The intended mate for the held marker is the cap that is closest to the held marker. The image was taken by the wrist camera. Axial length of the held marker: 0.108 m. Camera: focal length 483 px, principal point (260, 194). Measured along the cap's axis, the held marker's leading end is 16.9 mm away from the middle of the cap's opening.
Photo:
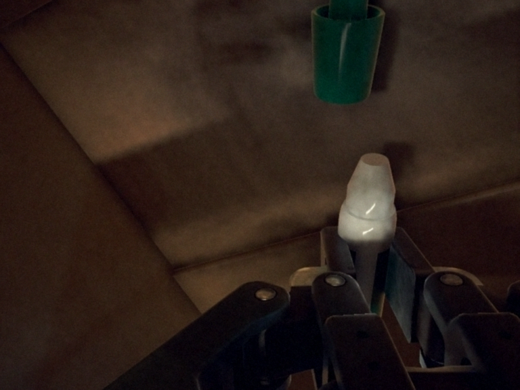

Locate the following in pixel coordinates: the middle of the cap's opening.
(341, 92)

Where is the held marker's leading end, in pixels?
(374, 159)

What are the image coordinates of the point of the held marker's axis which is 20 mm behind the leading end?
(367, 215)

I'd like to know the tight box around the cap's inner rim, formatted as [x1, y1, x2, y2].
[316, 83, 367, 103]

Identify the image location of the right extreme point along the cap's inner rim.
(367, 94)

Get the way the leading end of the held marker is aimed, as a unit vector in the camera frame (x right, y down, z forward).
[-0.02, -0.85, -0.53]

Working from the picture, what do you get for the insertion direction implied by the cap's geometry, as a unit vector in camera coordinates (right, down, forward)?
[-0.02, -0.82, -0.57]

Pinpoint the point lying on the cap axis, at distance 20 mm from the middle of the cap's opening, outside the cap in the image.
(337, 152)

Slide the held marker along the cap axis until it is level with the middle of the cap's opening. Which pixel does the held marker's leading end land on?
(381, 106)

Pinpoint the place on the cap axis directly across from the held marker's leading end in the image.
(337, 144)

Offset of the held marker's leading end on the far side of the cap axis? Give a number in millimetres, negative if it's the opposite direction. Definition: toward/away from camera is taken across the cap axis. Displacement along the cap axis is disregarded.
-7.5

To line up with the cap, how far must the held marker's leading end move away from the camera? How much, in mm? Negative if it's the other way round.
7.5

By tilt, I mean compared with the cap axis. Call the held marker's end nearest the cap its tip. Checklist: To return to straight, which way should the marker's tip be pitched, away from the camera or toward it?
The tip should be pitched 3° toward the camera.
